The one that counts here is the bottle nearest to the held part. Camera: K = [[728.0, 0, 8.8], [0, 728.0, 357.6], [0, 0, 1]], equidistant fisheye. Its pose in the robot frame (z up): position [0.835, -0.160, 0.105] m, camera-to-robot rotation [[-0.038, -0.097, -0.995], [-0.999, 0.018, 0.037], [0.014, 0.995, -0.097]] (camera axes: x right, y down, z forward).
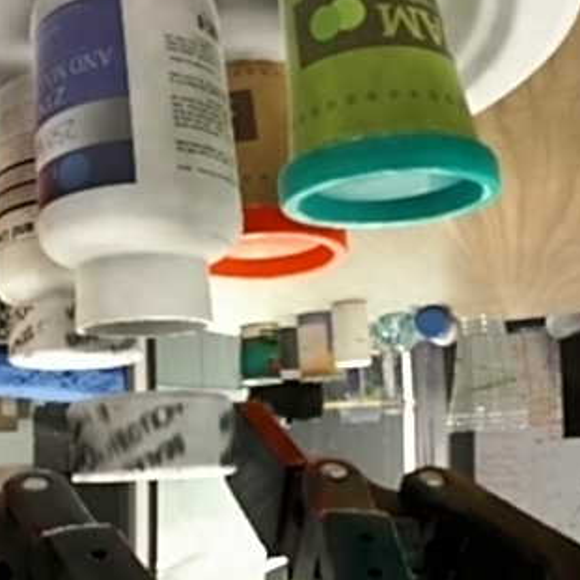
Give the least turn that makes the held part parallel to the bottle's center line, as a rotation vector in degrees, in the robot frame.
[0, -5, 0]
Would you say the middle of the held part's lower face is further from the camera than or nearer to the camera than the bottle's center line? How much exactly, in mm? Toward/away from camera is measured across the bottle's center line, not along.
Unclear from this view: probably between 1.0 mm nearer and 13.0 mm further. I'd look again from closer, or from another side.
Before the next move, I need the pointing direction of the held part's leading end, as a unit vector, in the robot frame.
[-0.08, 0.01, -1.00]
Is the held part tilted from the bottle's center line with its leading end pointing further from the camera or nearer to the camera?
Further
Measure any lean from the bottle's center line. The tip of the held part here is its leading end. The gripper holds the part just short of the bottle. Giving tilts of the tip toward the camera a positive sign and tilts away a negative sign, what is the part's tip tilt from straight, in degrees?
-4.7°
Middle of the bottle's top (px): (145, 328)
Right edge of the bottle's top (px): (215, 326)
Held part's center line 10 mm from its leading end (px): (151, 443)
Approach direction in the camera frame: [-0.01, -1.00, 0.10]
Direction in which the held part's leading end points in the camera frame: [-0.02, -0.98, 0.18]
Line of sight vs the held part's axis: 83.3 degrees
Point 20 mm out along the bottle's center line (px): (147, 419)
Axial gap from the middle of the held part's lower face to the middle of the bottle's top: 15.5 mm
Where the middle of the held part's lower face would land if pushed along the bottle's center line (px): (147, 333)
